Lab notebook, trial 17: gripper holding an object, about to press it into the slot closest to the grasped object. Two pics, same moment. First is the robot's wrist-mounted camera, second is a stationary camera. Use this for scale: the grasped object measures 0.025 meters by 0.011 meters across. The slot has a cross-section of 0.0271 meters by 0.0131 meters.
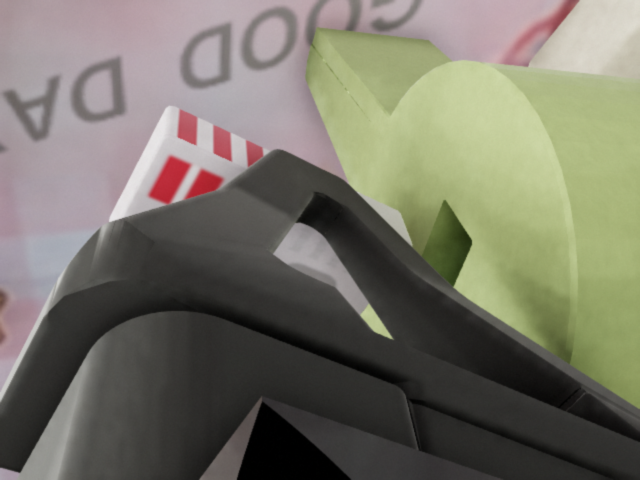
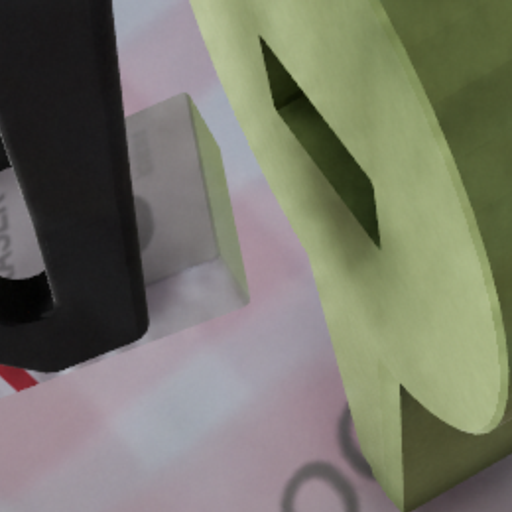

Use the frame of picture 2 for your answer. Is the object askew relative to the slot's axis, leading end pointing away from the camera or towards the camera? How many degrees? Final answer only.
towards, 19.5 degrees
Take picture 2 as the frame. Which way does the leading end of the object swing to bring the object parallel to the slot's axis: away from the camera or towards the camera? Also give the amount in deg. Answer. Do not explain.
away, 19.5 degrees
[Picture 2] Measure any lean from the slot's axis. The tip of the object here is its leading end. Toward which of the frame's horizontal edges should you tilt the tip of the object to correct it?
Toward the top edge
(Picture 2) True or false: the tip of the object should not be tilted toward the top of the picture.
False
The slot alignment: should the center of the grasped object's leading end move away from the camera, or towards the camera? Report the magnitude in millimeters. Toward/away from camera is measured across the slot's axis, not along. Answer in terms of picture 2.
away, 0.6 mm
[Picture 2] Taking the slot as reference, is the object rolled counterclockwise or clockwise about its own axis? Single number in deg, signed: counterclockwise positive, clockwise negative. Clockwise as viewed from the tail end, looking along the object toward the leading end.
2.0
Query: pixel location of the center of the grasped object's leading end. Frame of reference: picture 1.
(370, 278)
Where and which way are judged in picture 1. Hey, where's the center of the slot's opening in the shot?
(434, 275)
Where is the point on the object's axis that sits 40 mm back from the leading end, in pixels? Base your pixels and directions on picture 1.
(168, 194)
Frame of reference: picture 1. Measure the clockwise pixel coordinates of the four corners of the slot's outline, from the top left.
(444, 198), (473, 242), (425, 350), (402, 304)
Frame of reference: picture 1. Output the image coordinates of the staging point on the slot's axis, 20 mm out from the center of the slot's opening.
(337, 276)
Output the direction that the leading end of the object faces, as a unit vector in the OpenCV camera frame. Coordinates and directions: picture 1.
[0.85, 0.36, 0.38]
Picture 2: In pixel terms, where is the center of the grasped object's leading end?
(220, 196)
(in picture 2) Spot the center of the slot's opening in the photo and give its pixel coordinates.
(320, 143)
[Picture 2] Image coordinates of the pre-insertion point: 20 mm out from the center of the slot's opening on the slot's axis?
(176, 227)
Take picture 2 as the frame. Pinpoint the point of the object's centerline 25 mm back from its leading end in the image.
(37, 270)
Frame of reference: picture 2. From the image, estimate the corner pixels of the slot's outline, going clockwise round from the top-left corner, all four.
(257, 31), (373, 183), (381, 253), (274, 108)
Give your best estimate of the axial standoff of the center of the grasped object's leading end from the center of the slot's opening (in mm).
13.7 mm
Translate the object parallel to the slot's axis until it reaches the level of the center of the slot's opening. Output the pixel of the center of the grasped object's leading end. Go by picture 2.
(319, 138)
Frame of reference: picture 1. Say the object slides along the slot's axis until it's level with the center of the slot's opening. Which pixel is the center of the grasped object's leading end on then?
(436, 278)
